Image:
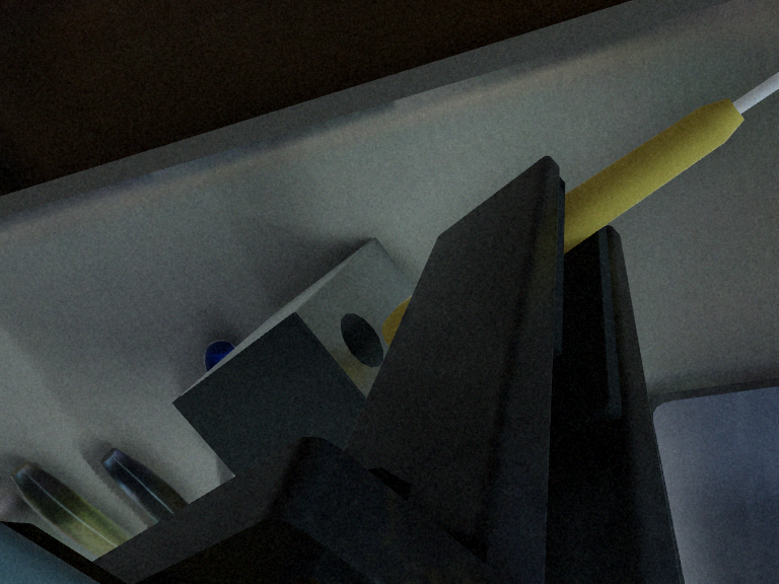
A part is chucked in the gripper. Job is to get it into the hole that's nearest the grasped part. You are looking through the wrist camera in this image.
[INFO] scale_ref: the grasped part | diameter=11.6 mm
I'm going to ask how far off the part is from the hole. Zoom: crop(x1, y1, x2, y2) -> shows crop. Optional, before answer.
crop(310, 290, 450, 430)
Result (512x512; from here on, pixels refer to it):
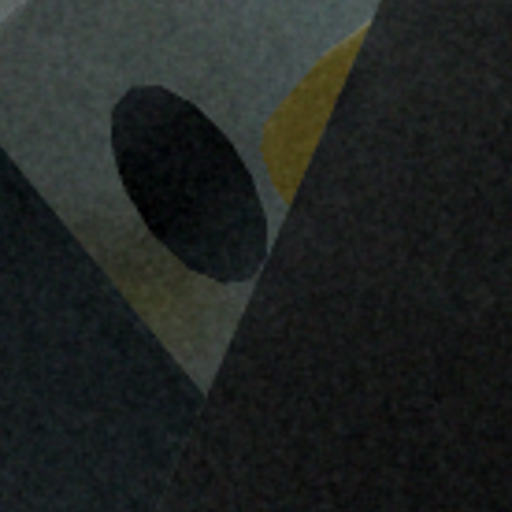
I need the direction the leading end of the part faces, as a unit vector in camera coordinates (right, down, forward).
[-0.67, 0.49, 0.55]
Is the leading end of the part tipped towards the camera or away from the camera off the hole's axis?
Away
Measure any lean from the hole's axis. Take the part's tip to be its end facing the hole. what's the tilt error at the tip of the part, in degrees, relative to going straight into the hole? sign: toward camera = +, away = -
-7°
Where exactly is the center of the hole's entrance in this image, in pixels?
(191, 182)
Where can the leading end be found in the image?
(292, 183)
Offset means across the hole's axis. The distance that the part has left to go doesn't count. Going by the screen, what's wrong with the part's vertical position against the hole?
It's low
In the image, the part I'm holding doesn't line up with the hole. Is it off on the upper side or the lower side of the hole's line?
lower
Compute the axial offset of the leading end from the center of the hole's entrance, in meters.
0.0042 m
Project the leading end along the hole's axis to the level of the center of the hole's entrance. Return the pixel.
(247, 212)
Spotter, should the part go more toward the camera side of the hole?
Yes
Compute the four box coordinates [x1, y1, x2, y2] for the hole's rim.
[111, 86, 266, 282]
